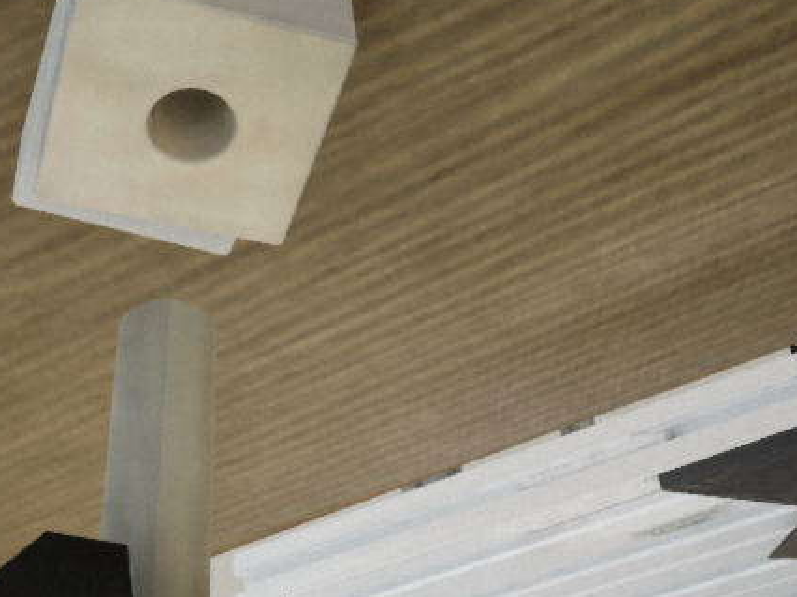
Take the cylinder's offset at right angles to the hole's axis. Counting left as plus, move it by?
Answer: -1.9 mm
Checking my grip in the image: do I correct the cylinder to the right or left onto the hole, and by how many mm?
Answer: Right, 1.9 mm
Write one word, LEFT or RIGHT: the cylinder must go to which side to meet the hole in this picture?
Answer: RIGHT
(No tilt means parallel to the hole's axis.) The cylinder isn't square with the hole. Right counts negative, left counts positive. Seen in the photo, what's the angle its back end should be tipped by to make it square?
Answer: -2°
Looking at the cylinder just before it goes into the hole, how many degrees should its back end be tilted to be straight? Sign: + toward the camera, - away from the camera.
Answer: +5°
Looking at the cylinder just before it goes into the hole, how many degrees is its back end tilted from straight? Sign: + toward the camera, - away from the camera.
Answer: -5°
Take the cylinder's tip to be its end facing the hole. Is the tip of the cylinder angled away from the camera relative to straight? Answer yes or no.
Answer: no
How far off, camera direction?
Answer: 3.5 mm too close to the camera.
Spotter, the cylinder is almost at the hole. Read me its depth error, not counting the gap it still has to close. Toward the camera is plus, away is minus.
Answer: +3.5 mm
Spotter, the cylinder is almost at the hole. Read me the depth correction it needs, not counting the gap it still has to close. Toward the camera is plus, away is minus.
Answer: -3.5 mm
